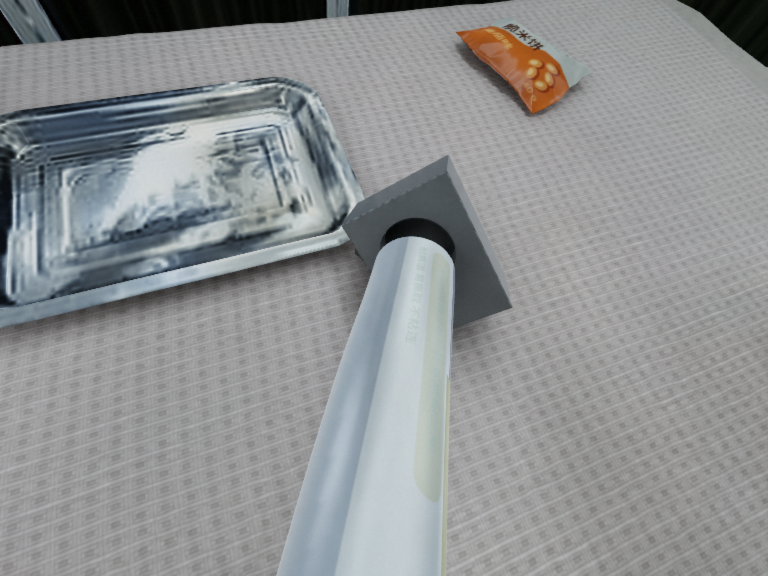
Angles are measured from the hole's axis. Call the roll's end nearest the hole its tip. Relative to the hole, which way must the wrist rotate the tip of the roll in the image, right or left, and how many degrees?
Right, 2 degrees
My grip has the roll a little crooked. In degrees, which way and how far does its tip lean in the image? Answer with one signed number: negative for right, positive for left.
2°
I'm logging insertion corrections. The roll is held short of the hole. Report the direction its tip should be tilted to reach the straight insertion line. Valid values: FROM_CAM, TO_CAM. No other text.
FROM_CAM
